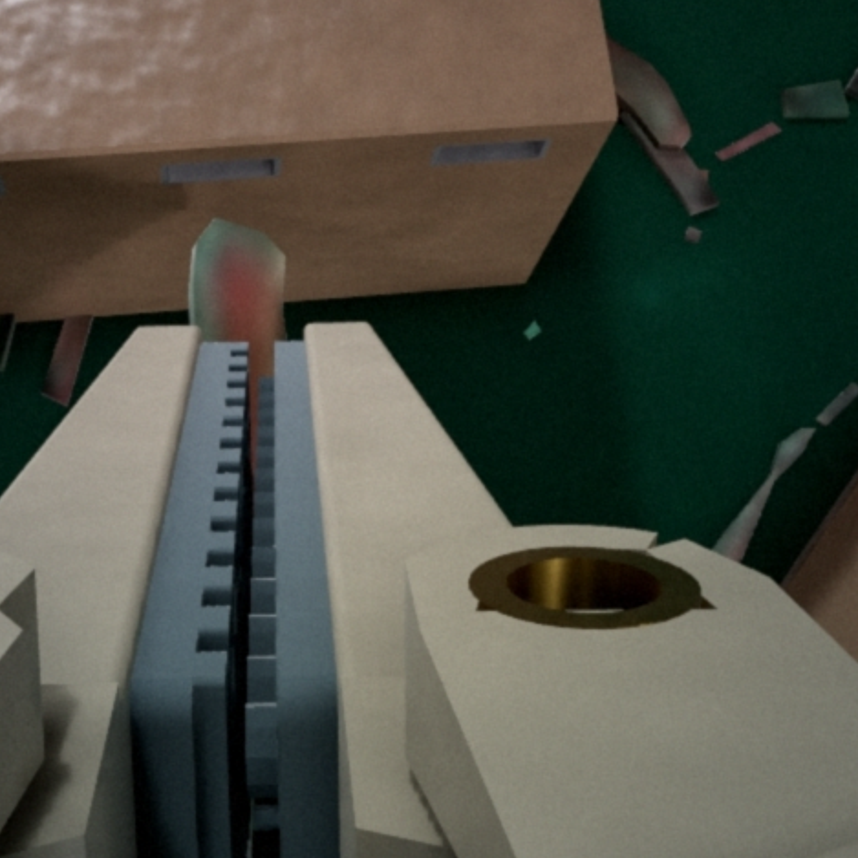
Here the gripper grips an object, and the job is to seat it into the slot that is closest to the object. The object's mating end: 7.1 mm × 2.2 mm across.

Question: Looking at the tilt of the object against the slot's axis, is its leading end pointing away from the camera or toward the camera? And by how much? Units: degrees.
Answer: toward, 1 degree
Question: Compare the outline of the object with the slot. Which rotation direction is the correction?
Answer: Counterclockwise
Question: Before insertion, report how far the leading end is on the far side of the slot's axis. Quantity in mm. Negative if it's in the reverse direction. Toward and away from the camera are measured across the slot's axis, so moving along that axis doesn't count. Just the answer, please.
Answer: -2.7
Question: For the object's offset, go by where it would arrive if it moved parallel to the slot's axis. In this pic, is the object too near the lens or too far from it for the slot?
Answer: Too near
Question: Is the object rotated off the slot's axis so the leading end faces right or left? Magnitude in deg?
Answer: right, 1 degree
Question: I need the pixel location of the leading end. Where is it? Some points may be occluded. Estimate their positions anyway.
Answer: (230, 222)
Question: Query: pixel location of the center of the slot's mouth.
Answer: (220, 170)
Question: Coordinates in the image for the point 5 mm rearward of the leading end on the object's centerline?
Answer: (235, 288)
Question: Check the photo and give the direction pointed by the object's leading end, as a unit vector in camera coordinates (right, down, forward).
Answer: [-0.09, -0.97, 0.23]
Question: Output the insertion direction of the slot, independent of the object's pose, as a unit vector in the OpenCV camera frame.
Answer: [-0.11, -0.96, 0.24]
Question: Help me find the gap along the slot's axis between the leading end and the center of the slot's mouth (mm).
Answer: 5.3 mm
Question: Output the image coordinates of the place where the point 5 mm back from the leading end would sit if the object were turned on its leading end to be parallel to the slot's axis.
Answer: (237, 288)
